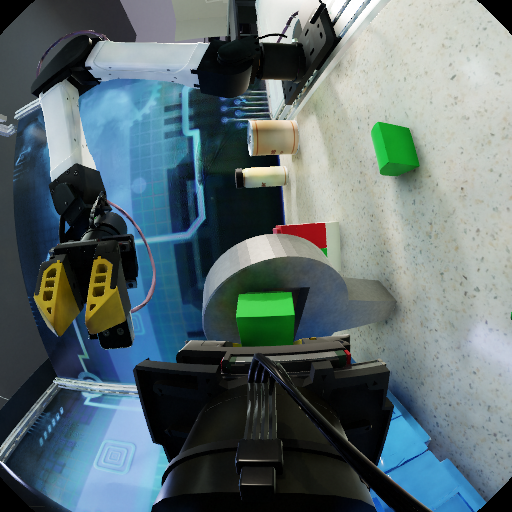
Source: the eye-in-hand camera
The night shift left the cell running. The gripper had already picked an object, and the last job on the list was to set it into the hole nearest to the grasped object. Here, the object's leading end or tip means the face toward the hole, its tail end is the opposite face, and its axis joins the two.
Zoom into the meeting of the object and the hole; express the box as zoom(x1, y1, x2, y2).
zoom(190, 250, 340, 400)
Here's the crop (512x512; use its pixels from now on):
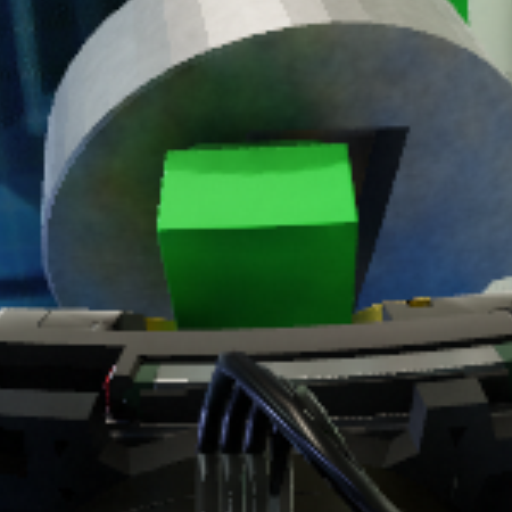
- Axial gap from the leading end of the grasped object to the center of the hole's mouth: 3.0 mm
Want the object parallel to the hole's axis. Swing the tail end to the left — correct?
No
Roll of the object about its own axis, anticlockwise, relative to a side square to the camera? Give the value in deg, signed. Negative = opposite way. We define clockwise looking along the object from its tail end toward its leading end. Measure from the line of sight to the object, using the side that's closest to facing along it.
2
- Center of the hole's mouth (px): (304, 248)
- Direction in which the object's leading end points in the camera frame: [0.02, -0.53, 0.85]
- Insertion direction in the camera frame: [-0.14, -0.50, 0.86]
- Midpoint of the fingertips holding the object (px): (271, 340)
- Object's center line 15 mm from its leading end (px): (264, 305)
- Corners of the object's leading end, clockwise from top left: (183, 143), (329, 137), (326, 327), (211, 332)
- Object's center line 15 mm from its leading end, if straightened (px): (277, 302)
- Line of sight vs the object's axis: 48°
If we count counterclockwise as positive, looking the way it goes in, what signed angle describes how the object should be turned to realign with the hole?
-10°
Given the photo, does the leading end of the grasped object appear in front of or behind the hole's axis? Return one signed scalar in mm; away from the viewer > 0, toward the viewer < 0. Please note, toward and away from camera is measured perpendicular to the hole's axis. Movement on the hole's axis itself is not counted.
-6.9
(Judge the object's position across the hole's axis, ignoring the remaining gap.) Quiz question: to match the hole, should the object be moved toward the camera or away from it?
Away from it
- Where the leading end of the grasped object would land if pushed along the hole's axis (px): (261, 237)
